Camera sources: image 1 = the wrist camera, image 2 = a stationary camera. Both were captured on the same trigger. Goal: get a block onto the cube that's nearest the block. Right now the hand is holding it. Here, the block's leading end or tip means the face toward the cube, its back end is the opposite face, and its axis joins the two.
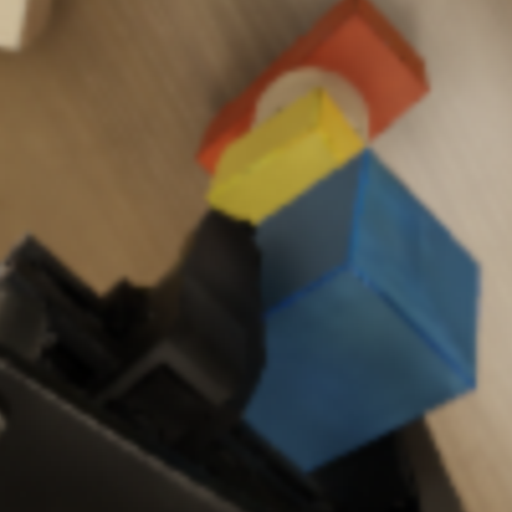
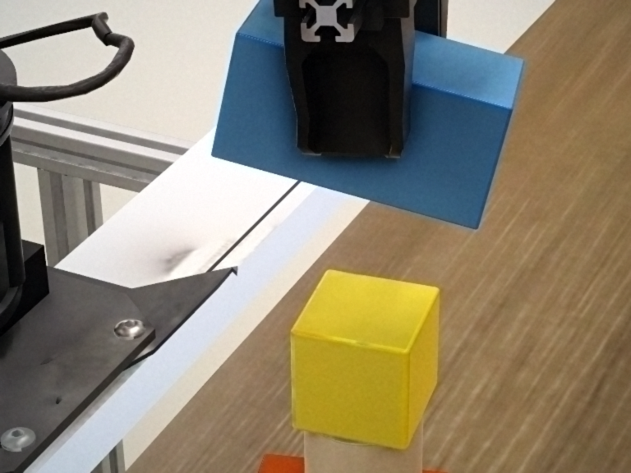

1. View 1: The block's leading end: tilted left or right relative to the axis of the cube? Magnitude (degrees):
4 deg right
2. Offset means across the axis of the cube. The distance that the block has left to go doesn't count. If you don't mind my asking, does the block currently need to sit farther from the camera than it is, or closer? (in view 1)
farther
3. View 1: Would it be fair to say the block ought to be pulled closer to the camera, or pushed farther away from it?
pushed
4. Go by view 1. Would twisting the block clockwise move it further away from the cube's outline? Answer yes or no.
No
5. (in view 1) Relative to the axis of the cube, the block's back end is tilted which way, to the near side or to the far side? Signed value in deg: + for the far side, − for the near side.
12
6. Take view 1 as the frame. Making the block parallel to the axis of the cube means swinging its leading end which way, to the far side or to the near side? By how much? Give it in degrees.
12 deg to the far side
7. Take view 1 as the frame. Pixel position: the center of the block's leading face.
[293, 291]
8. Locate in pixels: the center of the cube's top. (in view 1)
[298, 214]
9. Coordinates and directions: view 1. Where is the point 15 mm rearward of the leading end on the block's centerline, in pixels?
[278, 347]
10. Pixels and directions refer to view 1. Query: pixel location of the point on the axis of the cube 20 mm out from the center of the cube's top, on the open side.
[292, 256]
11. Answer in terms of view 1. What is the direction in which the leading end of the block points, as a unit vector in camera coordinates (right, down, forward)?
[0.24, -0.53, 0.81]
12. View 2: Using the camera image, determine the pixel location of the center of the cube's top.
[366, 308]
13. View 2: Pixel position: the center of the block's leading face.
[355, 166]
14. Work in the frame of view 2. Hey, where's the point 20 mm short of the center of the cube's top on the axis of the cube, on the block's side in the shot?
[366, 237]
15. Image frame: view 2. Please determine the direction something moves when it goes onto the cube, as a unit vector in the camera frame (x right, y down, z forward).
[0.01, 0.85, 0.52]
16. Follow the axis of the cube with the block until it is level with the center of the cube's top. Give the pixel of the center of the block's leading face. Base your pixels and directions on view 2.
[355, 309]
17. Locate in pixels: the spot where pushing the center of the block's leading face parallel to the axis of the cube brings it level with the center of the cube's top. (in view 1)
[304, 204]
